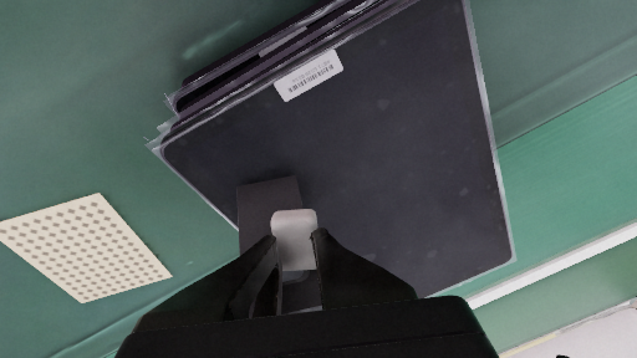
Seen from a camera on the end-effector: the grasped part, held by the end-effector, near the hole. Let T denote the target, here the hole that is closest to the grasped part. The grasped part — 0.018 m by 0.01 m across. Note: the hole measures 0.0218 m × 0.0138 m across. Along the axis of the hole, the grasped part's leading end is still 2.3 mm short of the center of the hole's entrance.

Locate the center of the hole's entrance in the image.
(277, 268)
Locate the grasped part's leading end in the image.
(301, 265)
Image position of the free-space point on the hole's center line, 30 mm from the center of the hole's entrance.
(264, 225)
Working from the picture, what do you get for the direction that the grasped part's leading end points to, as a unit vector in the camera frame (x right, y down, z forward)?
[0.11, 0.90, 0.43]
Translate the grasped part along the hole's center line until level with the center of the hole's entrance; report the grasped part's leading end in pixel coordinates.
(301, 268)
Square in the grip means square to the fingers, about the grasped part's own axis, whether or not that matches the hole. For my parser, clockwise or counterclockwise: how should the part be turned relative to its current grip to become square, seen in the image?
counterclockwise
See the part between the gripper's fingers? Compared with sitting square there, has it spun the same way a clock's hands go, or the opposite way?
It has spun the same way as a clock's hands, by 6°.
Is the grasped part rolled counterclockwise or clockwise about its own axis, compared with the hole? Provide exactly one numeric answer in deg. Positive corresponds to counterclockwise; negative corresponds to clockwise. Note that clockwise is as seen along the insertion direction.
-12
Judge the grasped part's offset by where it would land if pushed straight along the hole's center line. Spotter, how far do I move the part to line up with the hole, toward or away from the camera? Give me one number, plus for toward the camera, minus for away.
-3.2 mm
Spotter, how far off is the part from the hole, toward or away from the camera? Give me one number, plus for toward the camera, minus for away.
+3.2 mm
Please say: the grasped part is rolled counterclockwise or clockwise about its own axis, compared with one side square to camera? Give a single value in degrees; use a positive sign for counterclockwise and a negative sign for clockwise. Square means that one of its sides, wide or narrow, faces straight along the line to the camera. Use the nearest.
-11
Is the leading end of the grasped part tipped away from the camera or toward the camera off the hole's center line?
toward
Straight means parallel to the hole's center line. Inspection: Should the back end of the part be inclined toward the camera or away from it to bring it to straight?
The back end should be inclined 18° toward the camera.
